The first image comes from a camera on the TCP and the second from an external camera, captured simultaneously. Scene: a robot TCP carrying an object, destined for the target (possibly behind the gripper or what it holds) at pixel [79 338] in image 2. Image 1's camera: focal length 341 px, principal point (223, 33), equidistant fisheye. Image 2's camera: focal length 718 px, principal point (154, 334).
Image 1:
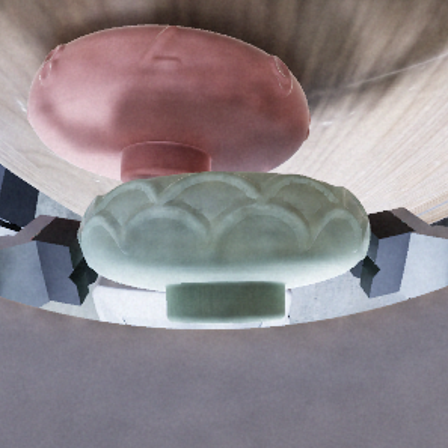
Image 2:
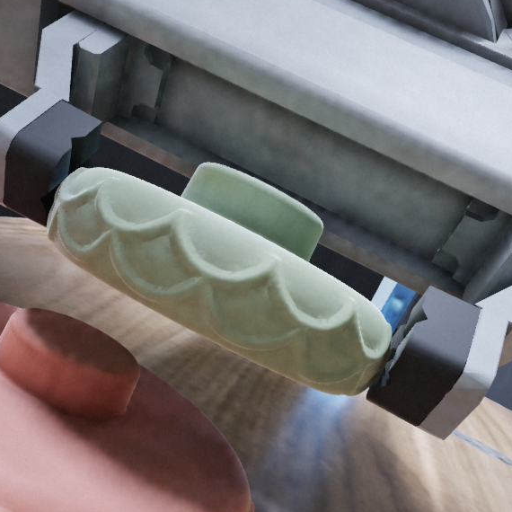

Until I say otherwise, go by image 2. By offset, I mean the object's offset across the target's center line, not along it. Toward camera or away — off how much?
6 mm away from the camera.

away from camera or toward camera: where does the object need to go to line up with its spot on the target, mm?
toward camera, 6 mm

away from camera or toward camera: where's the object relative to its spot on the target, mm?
away from camera, 6 mm

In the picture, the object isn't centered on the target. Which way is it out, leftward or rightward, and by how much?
Rightward, 18 mm

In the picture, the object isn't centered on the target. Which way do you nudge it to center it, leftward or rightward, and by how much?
Leftward, 18 mm

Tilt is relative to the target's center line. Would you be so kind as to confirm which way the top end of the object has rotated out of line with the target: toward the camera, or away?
Away

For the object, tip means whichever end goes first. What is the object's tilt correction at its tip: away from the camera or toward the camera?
The tip needs 8° away from the camera.

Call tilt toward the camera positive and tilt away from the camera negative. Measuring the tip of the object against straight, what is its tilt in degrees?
+8°
